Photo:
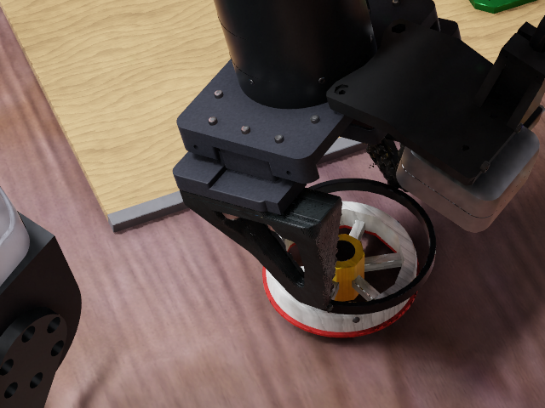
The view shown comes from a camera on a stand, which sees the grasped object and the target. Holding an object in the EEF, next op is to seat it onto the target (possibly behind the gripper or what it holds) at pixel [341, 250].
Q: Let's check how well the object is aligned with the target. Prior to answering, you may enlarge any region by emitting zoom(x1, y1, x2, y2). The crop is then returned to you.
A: zoom(190, 90, 480, 380)
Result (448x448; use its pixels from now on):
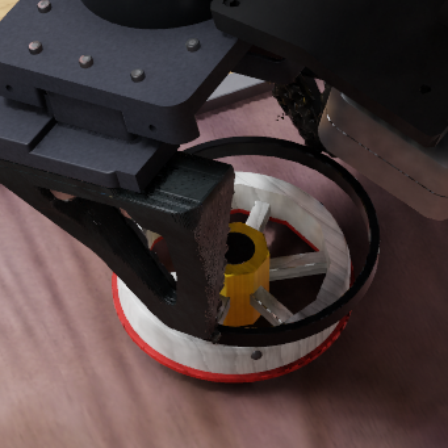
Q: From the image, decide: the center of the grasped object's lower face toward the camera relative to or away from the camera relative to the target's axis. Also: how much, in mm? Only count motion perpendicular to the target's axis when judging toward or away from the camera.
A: 0.1 mm toward
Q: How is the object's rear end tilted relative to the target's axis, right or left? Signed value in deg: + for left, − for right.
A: 0
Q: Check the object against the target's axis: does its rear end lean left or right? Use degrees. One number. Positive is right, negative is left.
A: 0
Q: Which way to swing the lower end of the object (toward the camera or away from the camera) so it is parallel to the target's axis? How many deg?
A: 0 degrees
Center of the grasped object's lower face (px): (250, 245)
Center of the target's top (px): (233, 248)
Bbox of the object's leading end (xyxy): [122, 149, 378, 347]
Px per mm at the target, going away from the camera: 2.7
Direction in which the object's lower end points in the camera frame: [0.02, 0.65, 0.76]
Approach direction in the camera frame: [0.01, 0.65, 0.76]
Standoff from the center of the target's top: 1.6 mm
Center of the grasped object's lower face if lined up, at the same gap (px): (233, 245)
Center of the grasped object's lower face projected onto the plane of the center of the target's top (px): (250, 249)
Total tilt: 1 degree
